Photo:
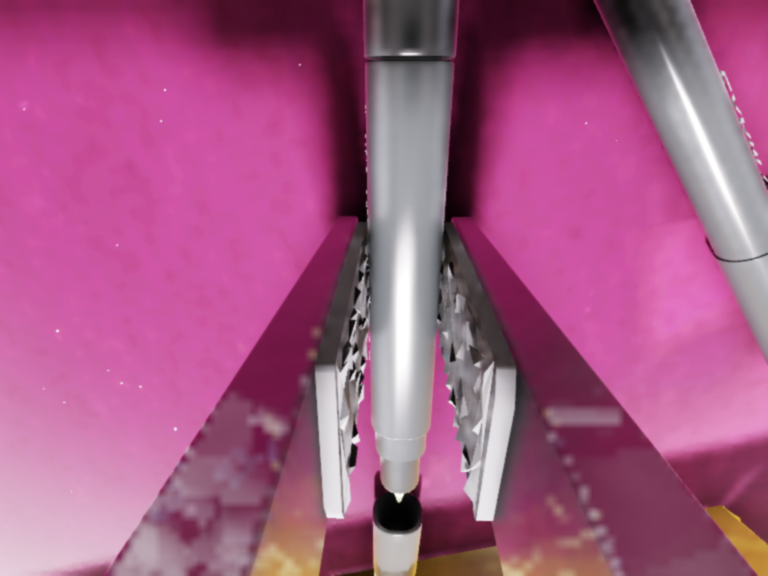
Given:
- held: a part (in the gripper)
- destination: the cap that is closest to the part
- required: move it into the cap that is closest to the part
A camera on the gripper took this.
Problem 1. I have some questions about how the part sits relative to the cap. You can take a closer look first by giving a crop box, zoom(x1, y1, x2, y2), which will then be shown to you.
zoom(330, 390, 490, 550)
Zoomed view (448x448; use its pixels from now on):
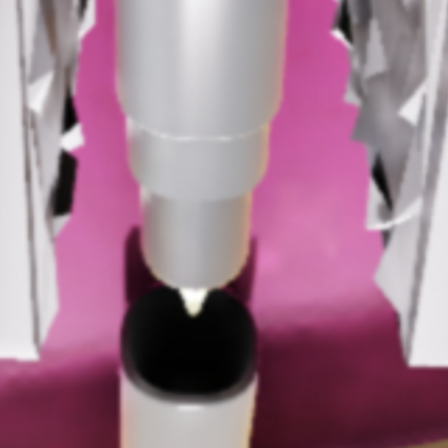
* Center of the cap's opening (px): [189, 337]
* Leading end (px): [193, 309]
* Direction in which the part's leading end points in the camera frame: [0.00, 0.90, 0.44]
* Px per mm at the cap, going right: 10.3
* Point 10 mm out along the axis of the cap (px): [193, 263]
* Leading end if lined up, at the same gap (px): [190, 330]
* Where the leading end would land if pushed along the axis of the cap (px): [192, 316]
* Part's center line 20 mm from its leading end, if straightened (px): [201, 156]
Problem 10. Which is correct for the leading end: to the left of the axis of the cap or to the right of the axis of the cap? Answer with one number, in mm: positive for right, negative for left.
0.2
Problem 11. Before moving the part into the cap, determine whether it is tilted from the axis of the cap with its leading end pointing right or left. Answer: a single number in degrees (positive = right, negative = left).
1
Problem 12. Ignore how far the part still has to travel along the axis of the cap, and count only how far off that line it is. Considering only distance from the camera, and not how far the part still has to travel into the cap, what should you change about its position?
Move it closer to the camera
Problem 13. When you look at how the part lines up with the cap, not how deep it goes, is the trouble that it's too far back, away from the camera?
Yes
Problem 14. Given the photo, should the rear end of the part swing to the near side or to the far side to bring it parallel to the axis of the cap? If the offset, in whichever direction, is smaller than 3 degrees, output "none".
none
